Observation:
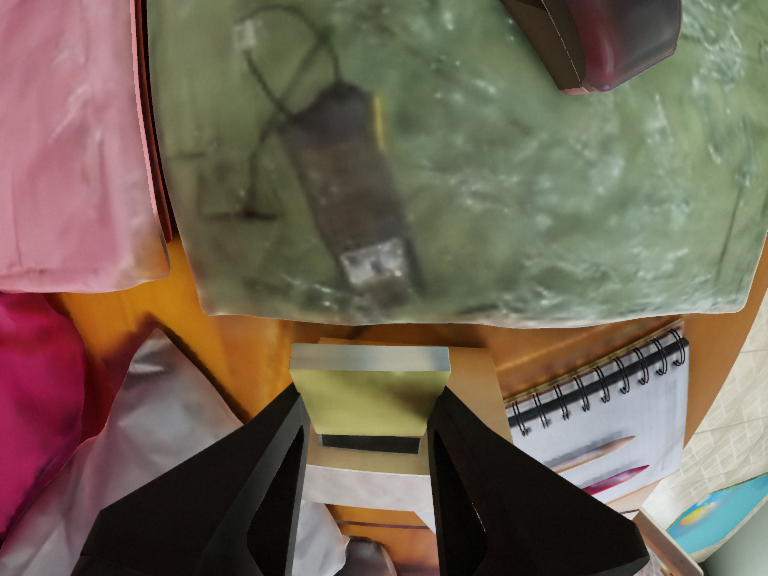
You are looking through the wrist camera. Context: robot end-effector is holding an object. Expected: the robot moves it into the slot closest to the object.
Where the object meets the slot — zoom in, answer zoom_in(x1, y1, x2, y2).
zoom_in(240, 210, 540, 510)
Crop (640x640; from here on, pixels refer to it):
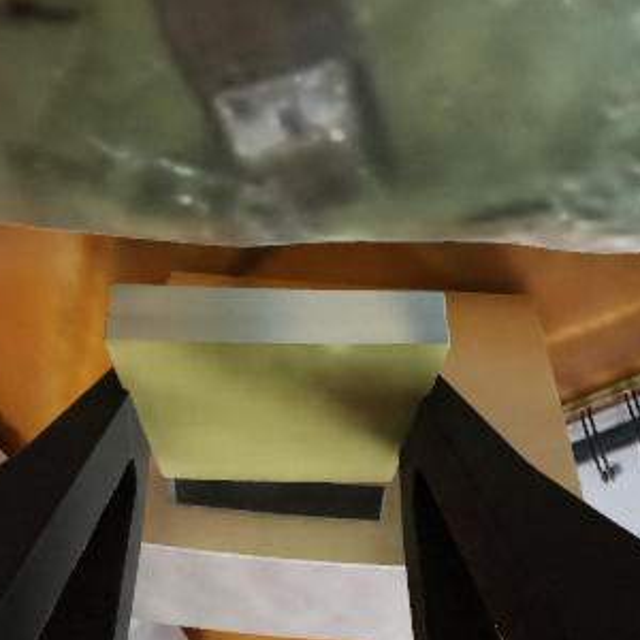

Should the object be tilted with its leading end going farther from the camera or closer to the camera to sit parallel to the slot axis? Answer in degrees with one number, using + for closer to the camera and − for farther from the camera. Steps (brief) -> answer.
If it were straight, the object would be seen about 42° from end-on
It's seen about 18° from end-on
Its rear end leans 42 - 18 = 24° closer to the camera, so its leading end points farther from the camera
So: +24

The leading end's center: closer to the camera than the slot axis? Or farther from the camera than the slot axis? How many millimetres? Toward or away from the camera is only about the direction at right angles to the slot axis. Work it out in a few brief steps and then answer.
Leading end at (277, 461), slot at (275, 497)
Gap along the axis ≈ 12.6 mm
Pushed straight in, it lands at (276, 509)
Its miss has a component of 12.2 px closer to the camera
Scale that way ≈ 4.29 px/mm
Offset = 12.2 / 4.29 = 2.8 mm
So: Closer, 2.8 mm

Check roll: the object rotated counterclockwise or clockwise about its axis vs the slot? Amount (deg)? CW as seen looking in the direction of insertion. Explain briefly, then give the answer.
Across its leading end, its midline runs from (163, 457) to (390, 461)
Matched to the slot, that would run from (164, 448) to (390, 470)
So it's rolled about 5° counterclockwise
So: Counterclockwise, 5 degrees

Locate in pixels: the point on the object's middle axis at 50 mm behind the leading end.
(278, 321)

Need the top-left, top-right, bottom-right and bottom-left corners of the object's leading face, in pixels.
(165, 436), (389, 440), (391, 483), (162, 478)

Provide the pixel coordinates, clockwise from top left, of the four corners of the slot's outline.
(172, 468), (385, 486), (385, 523), (163, 503)

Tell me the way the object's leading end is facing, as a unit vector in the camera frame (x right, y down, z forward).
[-0.03, 0.62, 0.78]

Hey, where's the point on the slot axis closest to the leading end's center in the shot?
(276, 449)

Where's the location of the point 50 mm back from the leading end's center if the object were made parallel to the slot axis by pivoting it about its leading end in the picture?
(285, 194)
